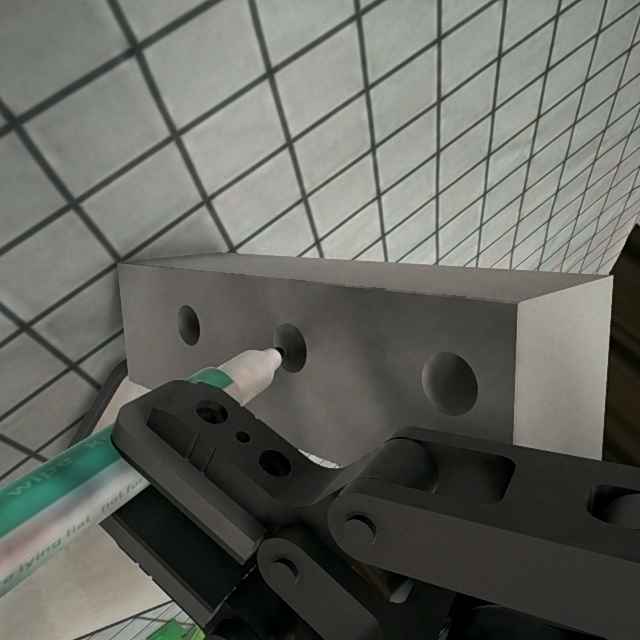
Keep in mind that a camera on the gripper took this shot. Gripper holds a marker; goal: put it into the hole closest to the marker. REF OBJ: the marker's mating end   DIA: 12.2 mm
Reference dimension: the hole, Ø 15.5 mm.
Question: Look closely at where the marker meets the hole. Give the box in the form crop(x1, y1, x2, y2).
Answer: crop(130, 230, 340, 440)
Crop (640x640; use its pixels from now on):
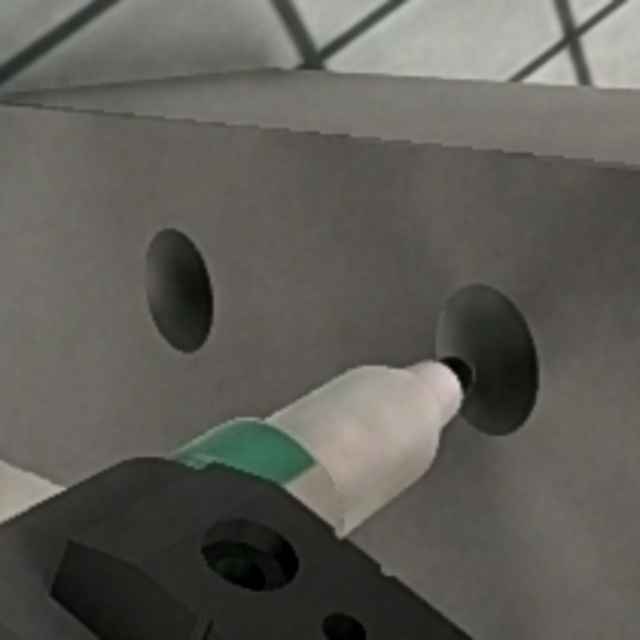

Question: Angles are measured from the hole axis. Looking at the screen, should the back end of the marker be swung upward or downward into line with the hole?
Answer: upward

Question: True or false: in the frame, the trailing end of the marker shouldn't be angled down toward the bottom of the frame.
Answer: True

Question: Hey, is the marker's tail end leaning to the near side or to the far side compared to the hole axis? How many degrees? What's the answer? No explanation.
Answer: near side, 17°

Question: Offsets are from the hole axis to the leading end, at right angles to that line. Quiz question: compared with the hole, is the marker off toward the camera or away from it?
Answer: Away from it
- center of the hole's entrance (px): (485, 360)
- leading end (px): (469, 366)
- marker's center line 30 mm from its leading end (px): (299, 481)
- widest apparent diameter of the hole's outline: 155 px
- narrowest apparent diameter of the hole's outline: 99 px
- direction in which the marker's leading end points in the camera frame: [0.44, -0.29, 0.85]
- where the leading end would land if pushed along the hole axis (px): (472, 366)
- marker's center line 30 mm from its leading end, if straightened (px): (216, 431)
